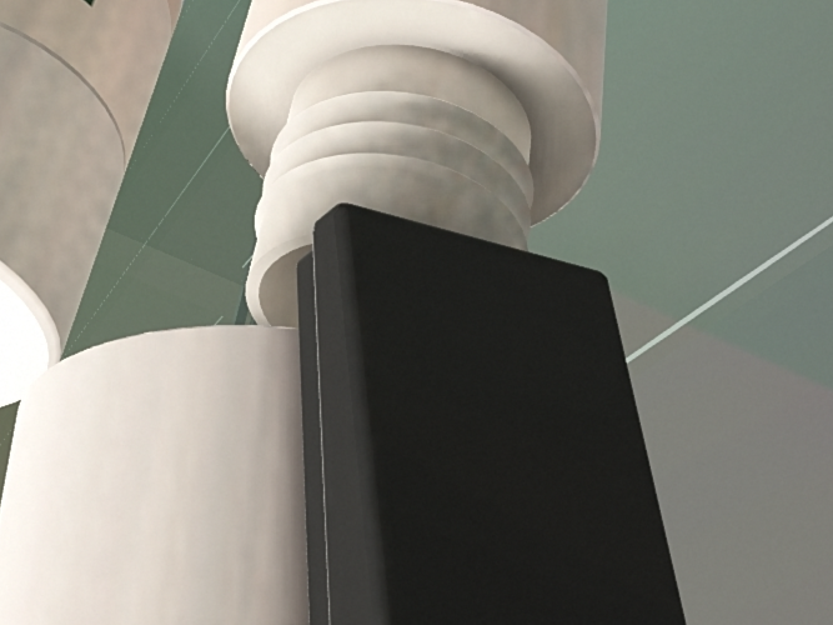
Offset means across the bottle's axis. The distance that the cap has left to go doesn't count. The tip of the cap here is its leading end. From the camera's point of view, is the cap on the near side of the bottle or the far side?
The near side.
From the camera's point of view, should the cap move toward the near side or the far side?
Toward the far side.
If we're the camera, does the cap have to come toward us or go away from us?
away from us
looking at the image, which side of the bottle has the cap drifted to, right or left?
left
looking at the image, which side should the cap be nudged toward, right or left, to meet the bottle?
right
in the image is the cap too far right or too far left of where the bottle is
too far left
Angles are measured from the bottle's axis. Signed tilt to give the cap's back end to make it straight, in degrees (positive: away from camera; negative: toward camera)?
-5°
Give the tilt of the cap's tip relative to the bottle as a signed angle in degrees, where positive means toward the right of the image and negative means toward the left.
-8°
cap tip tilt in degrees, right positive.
-8
